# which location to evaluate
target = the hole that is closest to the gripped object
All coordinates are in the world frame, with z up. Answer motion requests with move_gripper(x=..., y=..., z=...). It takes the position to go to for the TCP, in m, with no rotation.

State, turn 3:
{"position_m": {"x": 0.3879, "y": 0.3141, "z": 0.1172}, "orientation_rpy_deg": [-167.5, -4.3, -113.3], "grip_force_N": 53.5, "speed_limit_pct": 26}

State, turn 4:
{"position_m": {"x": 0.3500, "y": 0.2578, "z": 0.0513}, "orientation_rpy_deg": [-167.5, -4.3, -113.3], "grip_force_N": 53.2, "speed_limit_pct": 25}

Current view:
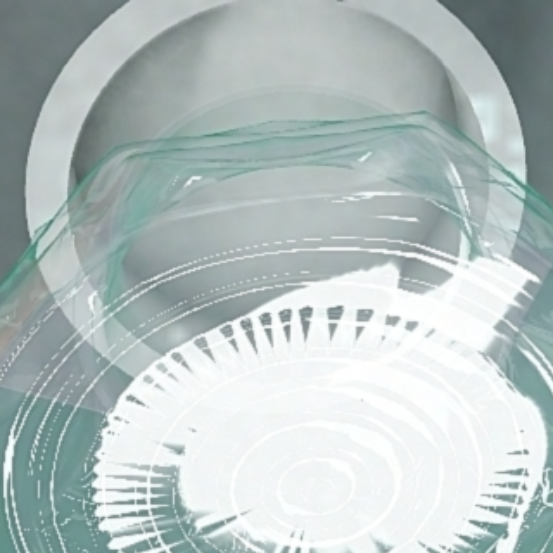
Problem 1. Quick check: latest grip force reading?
53.2 N
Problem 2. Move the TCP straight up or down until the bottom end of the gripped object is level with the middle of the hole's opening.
move_gripper(x=0.3500, y=0.2578, z=0.0481)
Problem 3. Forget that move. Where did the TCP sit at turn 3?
{"x": 0.3879, "y": 0.3141, "z": 0.1172}
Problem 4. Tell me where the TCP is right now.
{"x": 0.3500, "y": 0.2578, "z": 0.0513}
